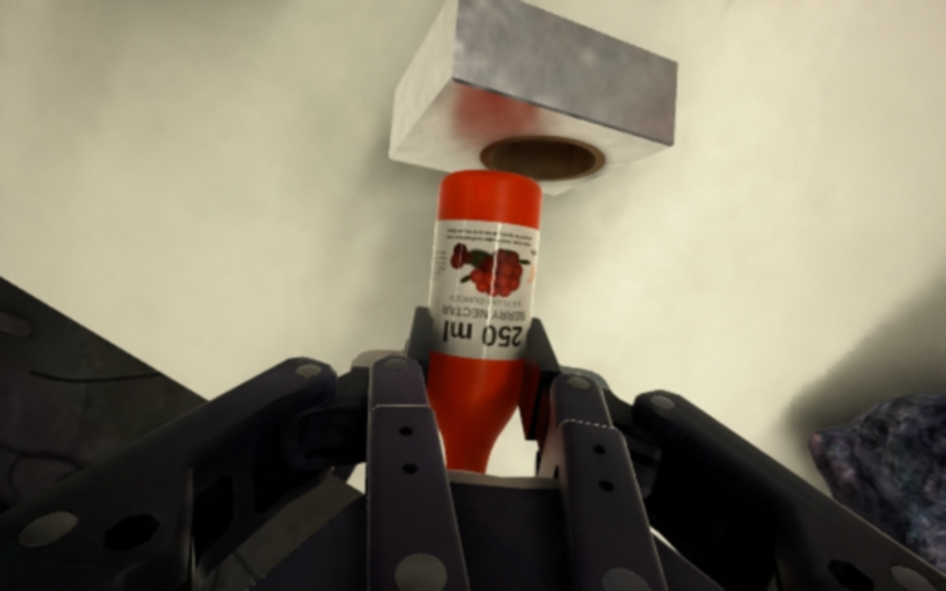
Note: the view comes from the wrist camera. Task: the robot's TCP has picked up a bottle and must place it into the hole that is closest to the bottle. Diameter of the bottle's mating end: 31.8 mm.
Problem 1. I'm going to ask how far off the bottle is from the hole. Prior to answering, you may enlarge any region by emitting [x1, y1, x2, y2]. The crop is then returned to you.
[220, 10, 760, 550]
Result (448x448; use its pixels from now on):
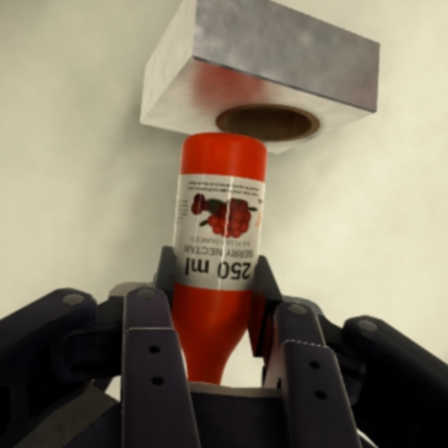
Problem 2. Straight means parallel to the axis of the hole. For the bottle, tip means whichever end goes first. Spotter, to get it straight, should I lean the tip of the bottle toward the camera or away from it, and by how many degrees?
Away from the camera, 6°
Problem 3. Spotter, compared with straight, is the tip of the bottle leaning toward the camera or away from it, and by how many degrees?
Toward the camera, 6°
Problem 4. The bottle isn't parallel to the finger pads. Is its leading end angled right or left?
Left
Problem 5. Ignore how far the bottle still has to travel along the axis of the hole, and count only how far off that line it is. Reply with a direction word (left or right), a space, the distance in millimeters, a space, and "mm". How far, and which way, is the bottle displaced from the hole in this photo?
left 15.0 mm
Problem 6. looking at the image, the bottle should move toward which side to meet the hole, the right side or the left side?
the right side
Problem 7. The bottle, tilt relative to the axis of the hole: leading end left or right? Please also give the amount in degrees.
1° right
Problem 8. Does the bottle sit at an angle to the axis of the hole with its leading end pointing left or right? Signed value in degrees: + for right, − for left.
1
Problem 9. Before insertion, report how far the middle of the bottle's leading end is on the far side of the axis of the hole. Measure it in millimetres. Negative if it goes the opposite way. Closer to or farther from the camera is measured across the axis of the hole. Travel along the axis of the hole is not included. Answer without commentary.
-4.3
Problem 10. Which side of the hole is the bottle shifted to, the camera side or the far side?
The camera side, 4.3 mm.
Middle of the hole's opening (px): [266, 125]
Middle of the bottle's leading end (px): [225, 140]
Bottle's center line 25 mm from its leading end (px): [219, 207]
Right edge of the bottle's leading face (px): [266, 143]
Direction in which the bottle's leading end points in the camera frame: [0.09, -1.00, -0.03]
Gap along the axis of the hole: 8.3 mm
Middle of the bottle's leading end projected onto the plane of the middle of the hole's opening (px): [227, 118]
